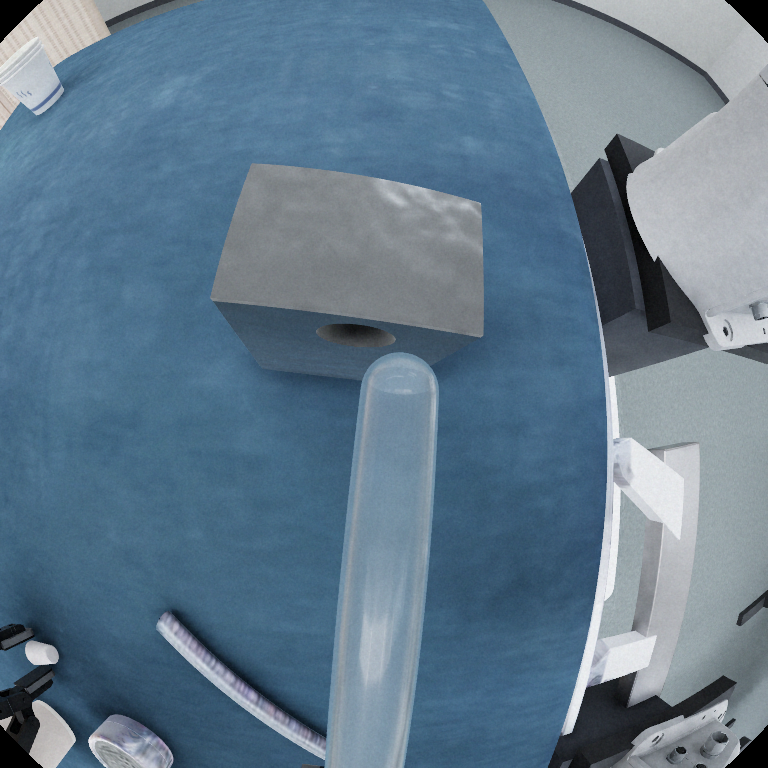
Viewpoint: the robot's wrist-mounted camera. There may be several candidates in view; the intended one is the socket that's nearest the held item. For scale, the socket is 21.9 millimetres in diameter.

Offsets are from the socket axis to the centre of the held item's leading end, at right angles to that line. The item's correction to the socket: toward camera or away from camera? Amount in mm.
Toward camera, 2.9 mm.

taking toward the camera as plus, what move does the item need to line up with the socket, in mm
+2.9 mm

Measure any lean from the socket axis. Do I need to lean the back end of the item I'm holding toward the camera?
No.

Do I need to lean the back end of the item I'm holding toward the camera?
No.

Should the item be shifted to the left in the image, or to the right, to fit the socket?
It should be shifted to the left.

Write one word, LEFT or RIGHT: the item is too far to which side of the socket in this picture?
RIGHT

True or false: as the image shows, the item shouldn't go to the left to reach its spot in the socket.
False
